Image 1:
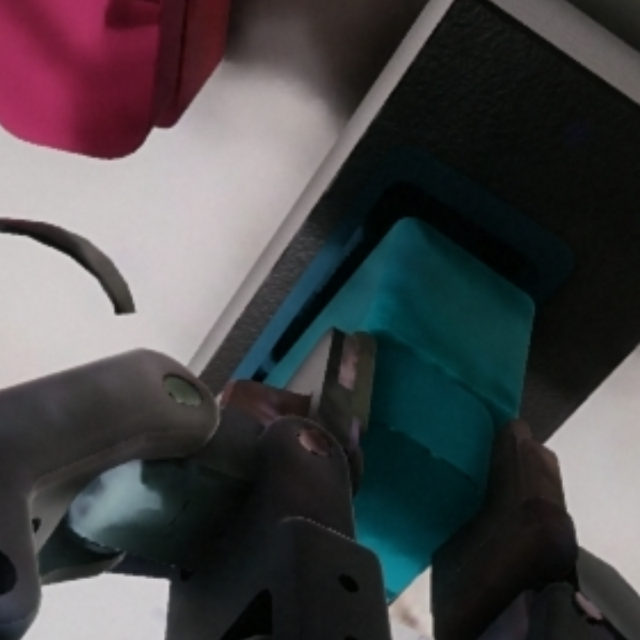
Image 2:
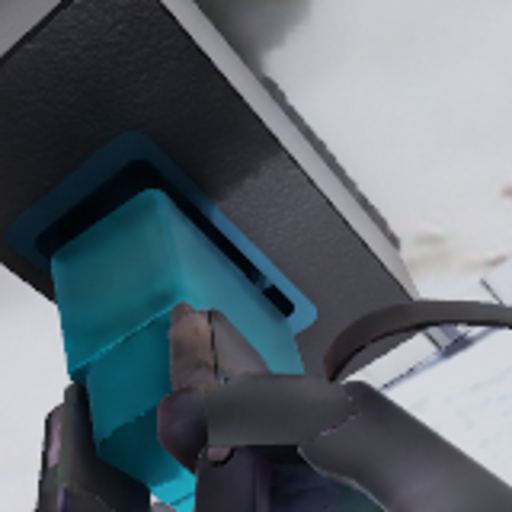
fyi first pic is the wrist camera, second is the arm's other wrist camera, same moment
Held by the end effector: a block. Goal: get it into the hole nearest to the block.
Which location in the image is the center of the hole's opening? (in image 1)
(381, 341)
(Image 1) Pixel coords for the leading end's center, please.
(381, 360)
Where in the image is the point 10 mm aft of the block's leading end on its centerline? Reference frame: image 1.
(373, 389)
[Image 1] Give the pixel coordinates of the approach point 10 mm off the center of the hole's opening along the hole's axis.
(376, 368)
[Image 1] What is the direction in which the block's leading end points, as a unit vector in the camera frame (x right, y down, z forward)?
[0.17, -0.60, 0.78]
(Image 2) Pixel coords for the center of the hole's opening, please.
(172, 278)
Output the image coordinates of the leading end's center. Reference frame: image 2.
(178, 294)
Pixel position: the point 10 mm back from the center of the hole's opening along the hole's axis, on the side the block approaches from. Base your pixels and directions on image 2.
(178, 304)
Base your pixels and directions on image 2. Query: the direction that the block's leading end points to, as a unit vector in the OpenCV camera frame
[-0.19, -0.76, 0.62]
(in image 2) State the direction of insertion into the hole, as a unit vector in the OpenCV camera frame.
[-0.17, -0.71, 0.68]
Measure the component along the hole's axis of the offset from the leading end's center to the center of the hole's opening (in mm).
7.0
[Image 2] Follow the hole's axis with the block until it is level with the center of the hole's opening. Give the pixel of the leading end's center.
(174, 276)
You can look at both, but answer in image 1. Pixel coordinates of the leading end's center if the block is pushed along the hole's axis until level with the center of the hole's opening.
(385, 342)
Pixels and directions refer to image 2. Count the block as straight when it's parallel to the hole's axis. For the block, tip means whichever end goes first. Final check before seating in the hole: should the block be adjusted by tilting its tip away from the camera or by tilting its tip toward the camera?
It should be adjusted by tilting its tip 4.4° away from the camera.
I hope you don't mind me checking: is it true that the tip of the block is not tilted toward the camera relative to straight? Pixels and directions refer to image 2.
No
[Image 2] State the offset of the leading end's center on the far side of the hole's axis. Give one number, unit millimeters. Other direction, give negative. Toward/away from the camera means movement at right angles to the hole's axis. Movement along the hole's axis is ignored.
-0.6
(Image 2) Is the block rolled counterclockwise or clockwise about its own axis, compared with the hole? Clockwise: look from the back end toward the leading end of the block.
clockwise
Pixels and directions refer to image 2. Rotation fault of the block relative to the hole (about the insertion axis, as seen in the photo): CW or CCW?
CW
